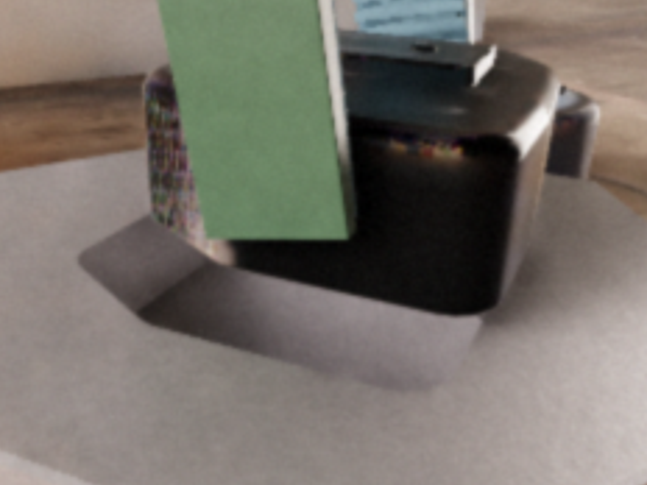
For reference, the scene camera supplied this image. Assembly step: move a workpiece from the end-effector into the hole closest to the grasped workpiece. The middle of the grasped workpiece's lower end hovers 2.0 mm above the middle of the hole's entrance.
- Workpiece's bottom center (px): [351, 215]
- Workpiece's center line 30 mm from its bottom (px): [363, 62]
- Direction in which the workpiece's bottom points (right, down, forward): [-0.01, 0.89, 0.45]
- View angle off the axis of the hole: 67 degrees
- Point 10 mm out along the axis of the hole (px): [305, 202]
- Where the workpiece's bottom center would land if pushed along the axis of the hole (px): [351, 225]
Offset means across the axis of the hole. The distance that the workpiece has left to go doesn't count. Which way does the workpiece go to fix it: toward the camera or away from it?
Toward the camera, 16 mm.
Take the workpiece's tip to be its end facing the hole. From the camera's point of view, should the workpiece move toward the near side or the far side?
Toward the near side.
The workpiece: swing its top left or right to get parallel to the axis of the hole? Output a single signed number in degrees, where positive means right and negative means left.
0
